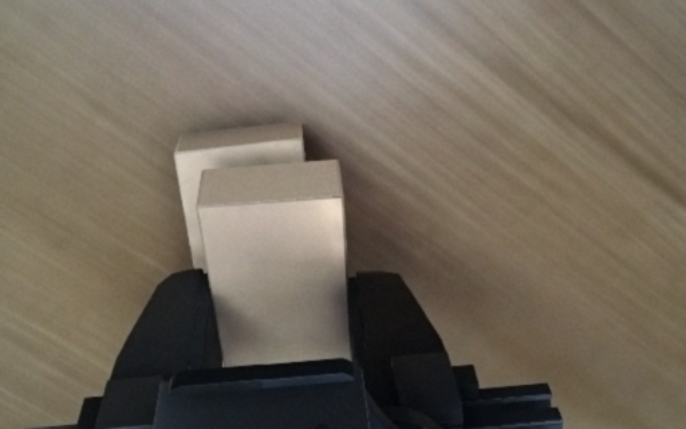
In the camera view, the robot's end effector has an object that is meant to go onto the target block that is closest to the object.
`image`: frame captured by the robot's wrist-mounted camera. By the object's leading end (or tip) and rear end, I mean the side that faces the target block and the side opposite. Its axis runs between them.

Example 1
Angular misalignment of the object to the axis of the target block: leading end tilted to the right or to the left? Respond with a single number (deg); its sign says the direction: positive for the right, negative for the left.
0

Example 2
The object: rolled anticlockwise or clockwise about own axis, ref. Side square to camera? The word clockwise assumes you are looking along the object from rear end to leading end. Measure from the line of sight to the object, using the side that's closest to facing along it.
Anticlockwise

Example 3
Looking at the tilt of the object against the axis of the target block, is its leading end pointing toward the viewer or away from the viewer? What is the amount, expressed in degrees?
Toward, 10°

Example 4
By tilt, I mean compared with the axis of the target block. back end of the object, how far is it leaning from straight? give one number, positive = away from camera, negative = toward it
+10°
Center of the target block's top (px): (255, 262)

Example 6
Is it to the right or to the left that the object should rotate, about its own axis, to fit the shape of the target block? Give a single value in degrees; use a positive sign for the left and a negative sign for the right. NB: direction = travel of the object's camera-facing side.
+1
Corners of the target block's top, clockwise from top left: (172, 151), (304, 137), (328, 360), (211, 374)
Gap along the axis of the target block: 6 mm
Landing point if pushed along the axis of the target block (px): (282, 261)
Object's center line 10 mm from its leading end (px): (282, 301)
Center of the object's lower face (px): (282, 274)
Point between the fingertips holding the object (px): (283, 297)

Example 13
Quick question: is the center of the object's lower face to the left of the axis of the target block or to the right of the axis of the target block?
Right
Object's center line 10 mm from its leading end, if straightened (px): (283, 294)
